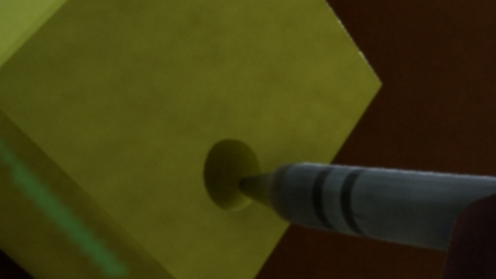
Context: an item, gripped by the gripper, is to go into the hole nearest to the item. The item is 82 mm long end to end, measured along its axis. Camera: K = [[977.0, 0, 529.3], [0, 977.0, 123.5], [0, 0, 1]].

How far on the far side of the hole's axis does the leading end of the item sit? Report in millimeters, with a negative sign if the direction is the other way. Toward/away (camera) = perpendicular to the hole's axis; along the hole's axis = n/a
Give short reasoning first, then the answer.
Leading end at (245, 186), hole at (233, 173)
Gap along the axis ≈ 1.5 mm
Pushed straight in, it lands at (238, 185)
Its miss has a component of 6.2 px to the far side
Scale that way ≈ 5.99 px/mm
Offset = 6.2 / 5.99 = 1.0 mm
Final answer: 1.0
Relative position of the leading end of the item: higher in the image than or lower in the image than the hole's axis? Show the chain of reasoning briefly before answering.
Leading end at (245, 186), hole at (233, 173)
Gap along the axis ≈ 1.5 mm
Pushed straight in, it lands at (238, 185)
Its miss has a component of 11.5 px toward the bottom of the picture
Scale that way ≈ 7.57 px/mm
Offset = 11.5 / 7.57 = 1.5 mm
Final answer: Lower
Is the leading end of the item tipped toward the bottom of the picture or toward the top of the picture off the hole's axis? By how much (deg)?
1° up
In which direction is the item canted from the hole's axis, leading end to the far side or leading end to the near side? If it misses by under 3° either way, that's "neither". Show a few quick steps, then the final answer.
Leading end at (245, 186)
30 mm back along its center line: (384, 200)
If it were straight, that would be at (423, 196)
The difference has a component of 34.3 px to the near side
At about 5.75 px/mm, that's 34.3 / 5.75 = 6.0 mm
Its rear end leans asin(6.0 / 30) = 12° that way, so its leading end points to the far side
Final answer: Far side
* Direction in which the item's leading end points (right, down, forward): [-0.71, -0.01, 0.70]
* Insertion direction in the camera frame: [-0.84, 0.00, 0.54]
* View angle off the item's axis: 30°
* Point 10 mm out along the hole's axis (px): (286, 176)
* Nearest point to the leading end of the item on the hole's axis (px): (240, 174)
